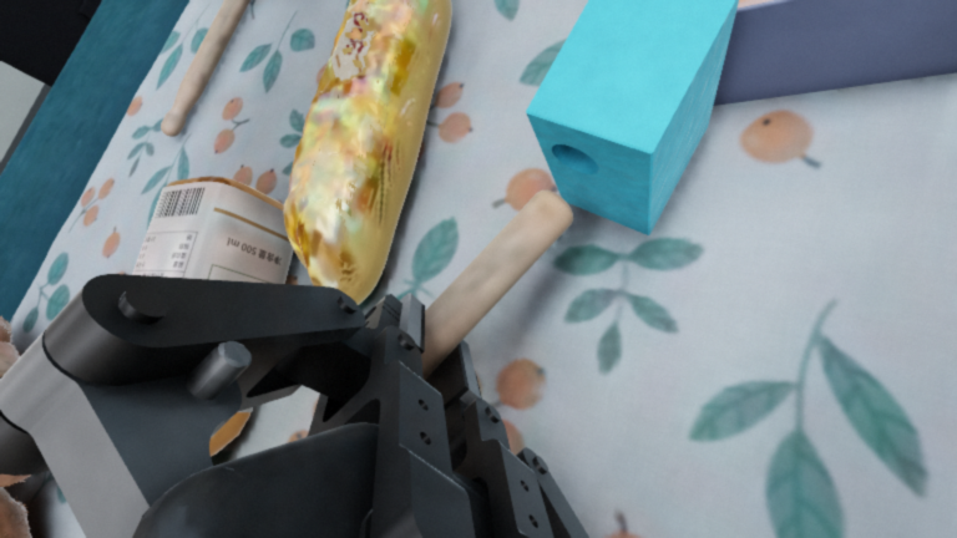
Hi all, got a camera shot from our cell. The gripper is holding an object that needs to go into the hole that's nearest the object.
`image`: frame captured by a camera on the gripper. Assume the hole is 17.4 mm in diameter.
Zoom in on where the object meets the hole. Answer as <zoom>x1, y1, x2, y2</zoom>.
<zoom>390, 120, 640, 370</zoom>
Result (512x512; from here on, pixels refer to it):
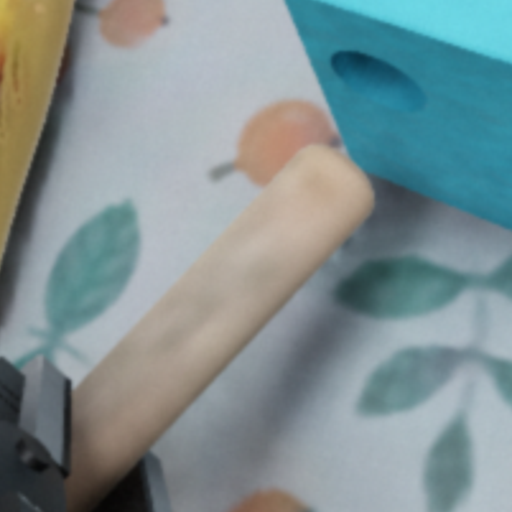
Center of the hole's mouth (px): x=378, y=82
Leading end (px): x=351, y=164
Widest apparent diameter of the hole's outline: 107 px
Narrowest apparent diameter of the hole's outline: 40 px
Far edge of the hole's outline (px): x=369, y=99
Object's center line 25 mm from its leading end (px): x=249, y=273
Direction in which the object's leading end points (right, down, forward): [0.69, -0.73, 0.05]
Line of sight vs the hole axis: 69°
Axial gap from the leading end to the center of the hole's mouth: 13 mm
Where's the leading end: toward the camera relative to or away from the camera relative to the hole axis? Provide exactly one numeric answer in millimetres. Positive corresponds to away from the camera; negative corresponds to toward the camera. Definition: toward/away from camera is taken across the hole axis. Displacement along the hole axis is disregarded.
5
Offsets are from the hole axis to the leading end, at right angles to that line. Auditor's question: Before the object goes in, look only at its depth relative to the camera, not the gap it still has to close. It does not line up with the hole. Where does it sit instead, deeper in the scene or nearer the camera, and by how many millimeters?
Deeper in the scene, 5 mm
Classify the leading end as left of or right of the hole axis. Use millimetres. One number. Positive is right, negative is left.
3
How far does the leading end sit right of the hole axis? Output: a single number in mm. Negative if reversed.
3
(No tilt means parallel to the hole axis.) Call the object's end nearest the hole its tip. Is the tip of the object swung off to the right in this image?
Yes.
